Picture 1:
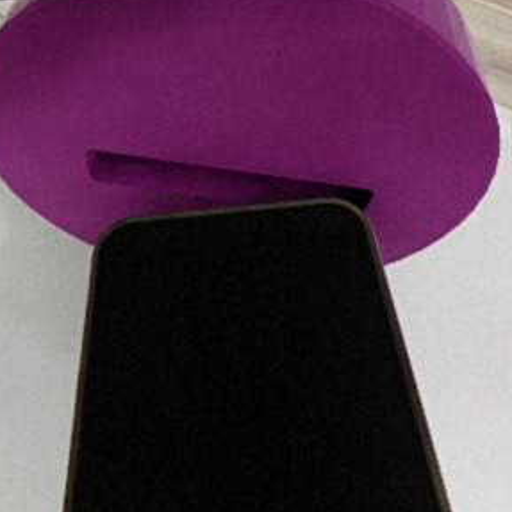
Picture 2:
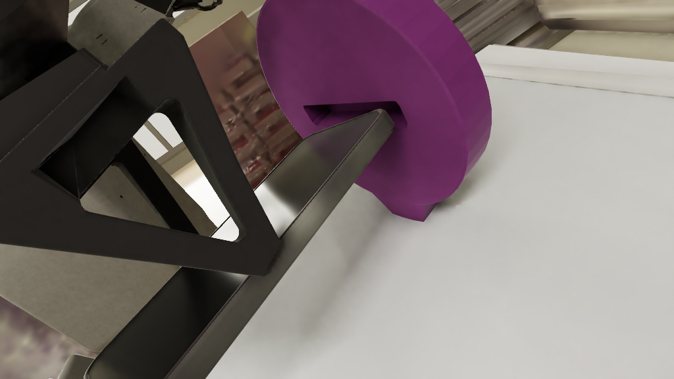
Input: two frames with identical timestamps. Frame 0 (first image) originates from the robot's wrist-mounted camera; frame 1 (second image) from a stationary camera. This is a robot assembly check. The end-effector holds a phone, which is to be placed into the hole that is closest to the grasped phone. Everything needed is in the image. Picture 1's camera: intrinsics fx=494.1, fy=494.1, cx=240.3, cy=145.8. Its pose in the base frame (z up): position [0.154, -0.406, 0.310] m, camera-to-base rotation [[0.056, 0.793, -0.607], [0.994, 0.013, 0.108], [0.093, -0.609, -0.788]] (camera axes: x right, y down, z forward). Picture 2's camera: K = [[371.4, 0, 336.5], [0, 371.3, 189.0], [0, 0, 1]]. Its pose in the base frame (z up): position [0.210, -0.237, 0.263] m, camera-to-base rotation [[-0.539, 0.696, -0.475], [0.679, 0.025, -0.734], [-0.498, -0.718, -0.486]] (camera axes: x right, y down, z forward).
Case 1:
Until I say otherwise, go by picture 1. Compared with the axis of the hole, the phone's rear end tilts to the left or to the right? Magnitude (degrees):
10° right

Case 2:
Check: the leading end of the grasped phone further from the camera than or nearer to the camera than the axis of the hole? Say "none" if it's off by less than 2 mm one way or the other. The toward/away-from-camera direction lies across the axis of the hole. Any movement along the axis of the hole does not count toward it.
further

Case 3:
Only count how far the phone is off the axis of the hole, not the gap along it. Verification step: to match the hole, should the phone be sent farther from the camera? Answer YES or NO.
NO

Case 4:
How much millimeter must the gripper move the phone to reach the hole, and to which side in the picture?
1.3 mm to the left

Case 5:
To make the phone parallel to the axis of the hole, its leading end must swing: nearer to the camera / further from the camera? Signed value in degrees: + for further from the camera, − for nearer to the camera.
-1

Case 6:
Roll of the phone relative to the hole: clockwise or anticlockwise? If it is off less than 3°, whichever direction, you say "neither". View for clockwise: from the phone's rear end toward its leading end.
anticlockwise

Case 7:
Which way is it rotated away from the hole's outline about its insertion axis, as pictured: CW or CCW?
CCW

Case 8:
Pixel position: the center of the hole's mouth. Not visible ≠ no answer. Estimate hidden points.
[229, 185]

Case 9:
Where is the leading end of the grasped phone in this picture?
[230, 212]

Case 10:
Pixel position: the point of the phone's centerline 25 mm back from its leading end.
[237, 291]

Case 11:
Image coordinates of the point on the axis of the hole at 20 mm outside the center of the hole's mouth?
[222, 245]

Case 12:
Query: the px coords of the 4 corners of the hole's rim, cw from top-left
[83, 148], [377, 190], [359, 218], [90, 180]

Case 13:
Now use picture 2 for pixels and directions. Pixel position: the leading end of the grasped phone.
[347, 128]

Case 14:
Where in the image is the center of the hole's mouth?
[348, 115]

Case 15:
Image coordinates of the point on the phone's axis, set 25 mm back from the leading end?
[323, 155]

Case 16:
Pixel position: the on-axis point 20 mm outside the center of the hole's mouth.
[327, 136]

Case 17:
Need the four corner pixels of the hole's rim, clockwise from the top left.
[301, 105], [397, 100], [410, 128], [314, 125]

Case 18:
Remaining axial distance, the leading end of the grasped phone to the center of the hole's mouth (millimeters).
6.4 mm

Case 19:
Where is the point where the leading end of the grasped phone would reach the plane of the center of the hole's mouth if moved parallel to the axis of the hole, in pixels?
[353, 121]

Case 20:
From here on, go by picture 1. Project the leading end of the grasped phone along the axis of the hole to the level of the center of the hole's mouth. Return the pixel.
[232, 194]
